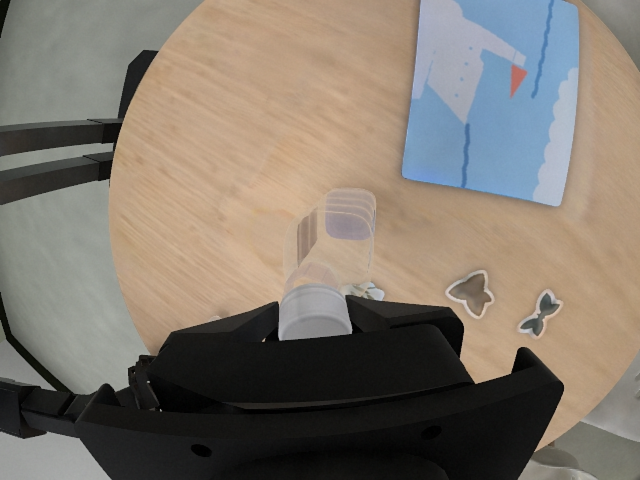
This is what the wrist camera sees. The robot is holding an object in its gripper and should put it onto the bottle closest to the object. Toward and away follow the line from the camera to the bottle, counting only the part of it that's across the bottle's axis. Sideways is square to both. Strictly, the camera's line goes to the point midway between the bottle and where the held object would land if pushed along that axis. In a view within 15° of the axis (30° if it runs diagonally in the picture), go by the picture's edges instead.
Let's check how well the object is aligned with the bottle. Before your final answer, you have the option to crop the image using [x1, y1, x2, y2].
[240, 240, 370, 370]
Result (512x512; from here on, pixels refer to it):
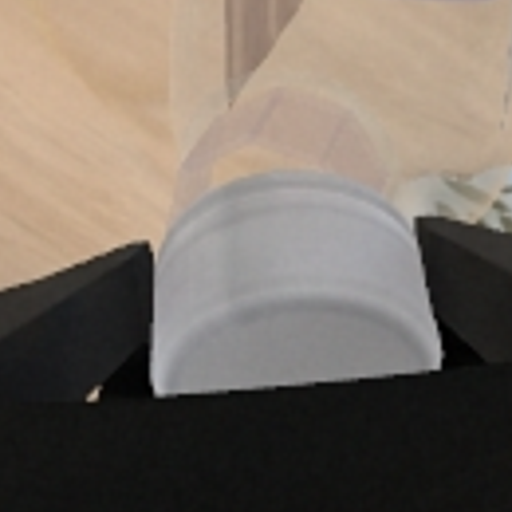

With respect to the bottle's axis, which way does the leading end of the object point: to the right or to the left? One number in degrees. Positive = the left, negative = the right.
21

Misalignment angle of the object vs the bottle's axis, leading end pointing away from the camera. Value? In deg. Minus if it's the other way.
-8

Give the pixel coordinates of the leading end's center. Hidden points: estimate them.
[287, 258]

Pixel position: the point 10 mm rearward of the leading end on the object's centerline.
[292, 317]

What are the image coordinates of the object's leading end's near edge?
[340, 167]

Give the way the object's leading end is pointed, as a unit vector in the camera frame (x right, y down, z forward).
[-0.08, -0.54, 0.84]

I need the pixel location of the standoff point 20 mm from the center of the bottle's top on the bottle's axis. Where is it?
[222, 311]

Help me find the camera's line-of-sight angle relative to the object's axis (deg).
44°

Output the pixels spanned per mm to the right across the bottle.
7.8

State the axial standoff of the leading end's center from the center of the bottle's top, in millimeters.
6.0 mm

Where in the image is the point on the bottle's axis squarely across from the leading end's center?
[252, 253]

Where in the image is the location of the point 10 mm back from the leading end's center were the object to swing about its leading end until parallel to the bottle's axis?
[268, 299]
